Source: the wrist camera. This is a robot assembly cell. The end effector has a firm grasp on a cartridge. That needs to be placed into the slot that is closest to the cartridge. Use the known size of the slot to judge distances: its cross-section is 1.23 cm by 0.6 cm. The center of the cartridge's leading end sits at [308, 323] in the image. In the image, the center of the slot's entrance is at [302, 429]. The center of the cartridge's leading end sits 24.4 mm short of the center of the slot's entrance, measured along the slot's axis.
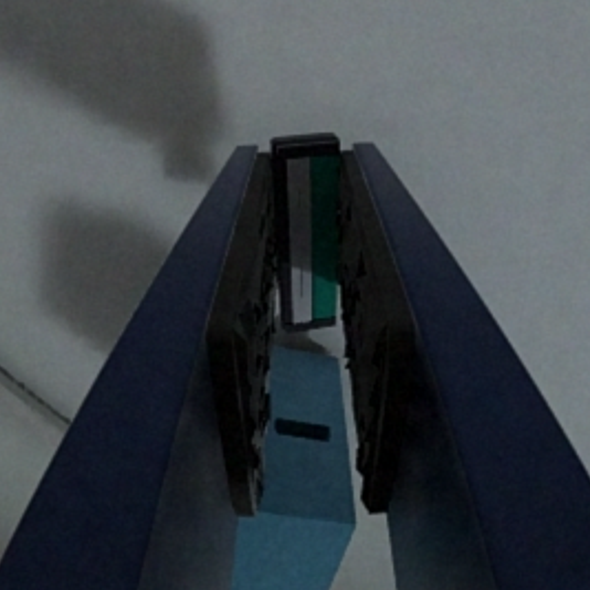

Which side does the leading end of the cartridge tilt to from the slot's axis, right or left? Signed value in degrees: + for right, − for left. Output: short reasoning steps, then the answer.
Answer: Leading end at [308, 323]
30 mm back along its center line: [306, 185]
If it were straight, that would be at [340, 174]
The difference has a component of 28.7 px left
At about 5.78 px/mm, that's 28.7 / 5.78 = 5.0 mm
Its tail end leans asin(5.0 / 30) = 10° that way, so its leading end points right
Final answer: +10

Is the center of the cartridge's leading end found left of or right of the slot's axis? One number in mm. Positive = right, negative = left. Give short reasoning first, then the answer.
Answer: Leading end at [308, 323], slot at [302, 429]
Gap along the axis ≈ 24.4 mm
Pushed straight in, it lands at [286, 422]
Its miss has a component of 17.9 px left
Scale that way ≈ 4.65 px/mm
Offset = 17.9 / 4.65 = 3.8 mm
Final answer: -3.8

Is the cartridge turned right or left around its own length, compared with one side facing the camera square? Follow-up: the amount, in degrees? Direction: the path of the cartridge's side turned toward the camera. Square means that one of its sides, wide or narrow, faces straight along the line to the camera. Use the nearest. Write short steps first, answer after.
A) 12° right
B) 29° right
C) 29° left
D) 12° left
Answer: Across its leading end, its midline runs from [281, 328] to [335, 319]
Square to the camera, that would run from [280, 324] to [336, 323]
So it's rolled about 12° right
Final answer: A

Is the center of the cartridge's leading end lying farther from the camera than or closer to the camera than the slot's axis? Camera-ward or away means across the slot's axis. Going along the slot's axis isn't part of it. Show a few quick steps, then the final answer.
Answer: Leading end at [308, 323], slot at [302, 429]
Gap along the axis ≈ 24.4 mm
Pushed straight in, it lands at [286, 422]
Its miss has a component of 3.8 px farther from the camera
Scale that way ≈ 2.66 px/mm
Offset = 3.8 / 2.66 = 1.4 mm
Final answer: farther

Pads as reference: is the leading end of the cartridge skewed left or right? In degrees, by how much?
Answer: 0°

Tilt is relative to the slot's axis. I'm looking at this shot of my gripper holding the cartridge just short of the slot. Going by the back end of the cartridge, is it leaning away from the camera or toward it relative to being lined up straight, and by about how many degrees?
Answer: Toward the camera, 18°
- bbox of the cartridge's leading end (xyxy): [279, 313, 336, 334]
